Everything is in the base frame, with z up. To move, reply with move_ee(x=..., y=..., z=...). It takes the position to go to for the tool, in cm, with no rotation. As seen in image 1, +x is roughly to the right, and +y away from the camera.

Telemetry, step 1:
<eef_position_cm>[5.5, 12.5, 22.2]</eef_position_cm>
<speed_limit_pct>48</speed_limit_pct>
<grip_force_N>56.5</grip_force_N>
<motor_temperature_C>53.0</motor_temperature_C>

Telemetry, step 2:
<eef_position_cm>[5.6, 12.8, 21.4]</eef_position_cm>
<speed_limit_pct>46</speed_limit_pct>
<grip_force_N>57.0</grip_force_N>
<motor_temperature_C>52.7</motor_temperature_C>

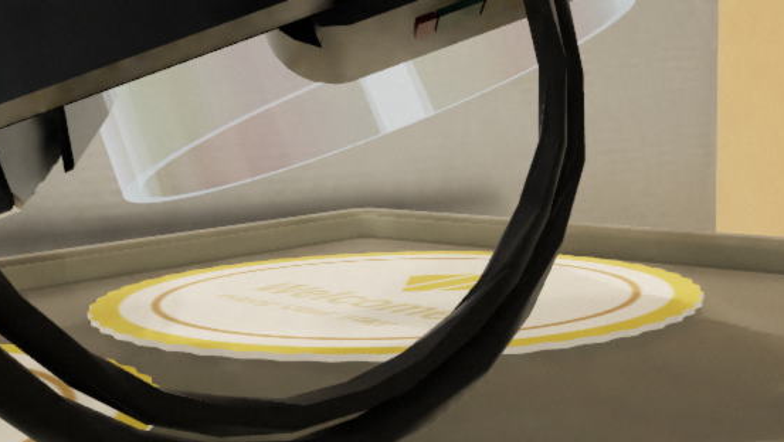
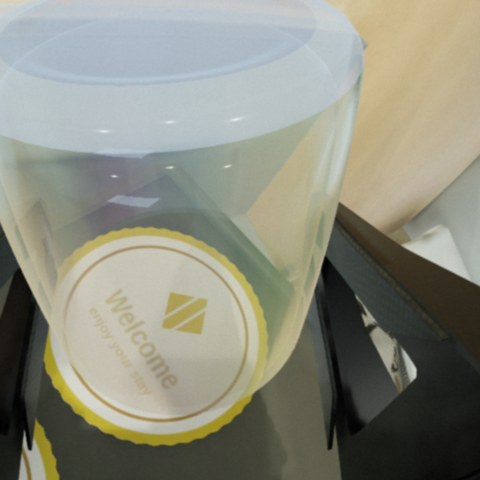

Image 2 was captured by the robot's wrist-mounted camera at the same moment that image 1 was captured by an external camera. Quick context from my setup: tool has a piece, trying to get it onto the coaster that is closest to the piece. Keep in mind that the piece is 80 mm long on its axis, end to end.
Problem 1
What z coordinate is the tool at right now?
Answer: 21.4 cm
